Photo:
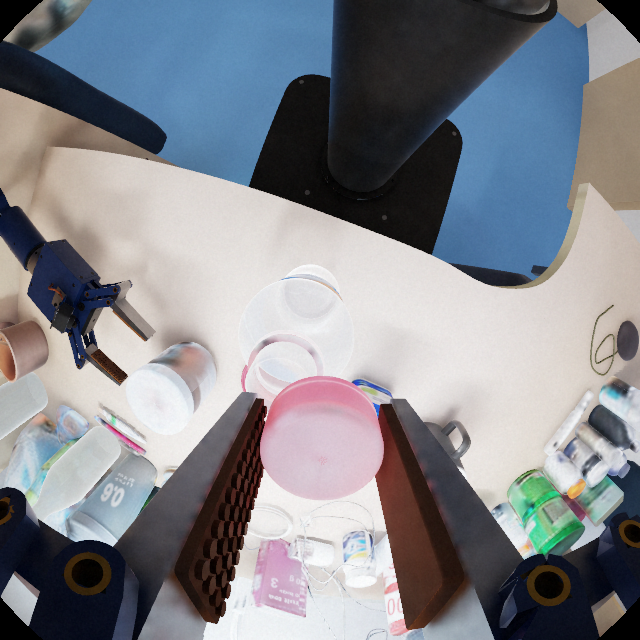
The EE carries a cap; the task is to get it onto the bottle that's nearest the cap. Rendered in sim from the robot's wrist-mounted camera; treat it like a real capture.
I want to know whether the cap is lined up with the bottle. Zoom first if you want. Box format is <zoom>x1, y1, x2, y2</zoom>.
<zoom>220, 290, 470, 540</zoom>
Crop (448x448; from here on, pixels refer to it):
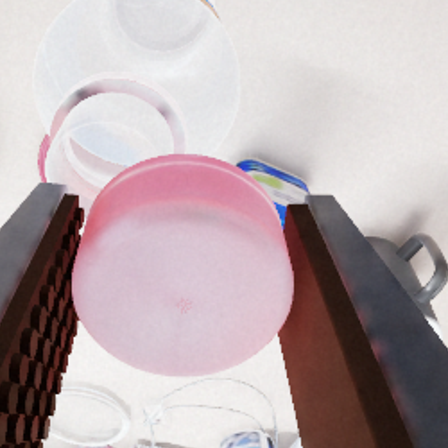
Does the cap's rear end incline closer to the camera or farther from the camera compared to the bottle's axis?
closer
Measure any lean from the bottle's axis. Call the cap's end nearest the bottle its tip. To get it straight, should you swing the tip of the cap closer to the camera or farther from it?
closer
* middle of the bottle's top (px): (107, 175)
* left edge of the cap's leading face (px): (85, 226)
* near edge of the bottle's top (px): (115, 116)
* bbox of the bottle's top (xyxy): [45, 115, 171, 229]
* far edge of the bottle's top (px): (100, 228)
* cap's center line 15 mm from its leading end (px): (182, 297)
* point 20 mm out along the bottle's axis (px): (90, 228)
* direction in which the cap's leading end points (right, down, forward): [0.01, -0.16, 0.99]
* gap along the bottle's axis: 24 mm
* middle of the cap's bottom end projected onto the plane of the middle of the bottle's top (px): (184, 177)
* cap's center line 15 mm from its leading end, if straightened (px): (182, 304)
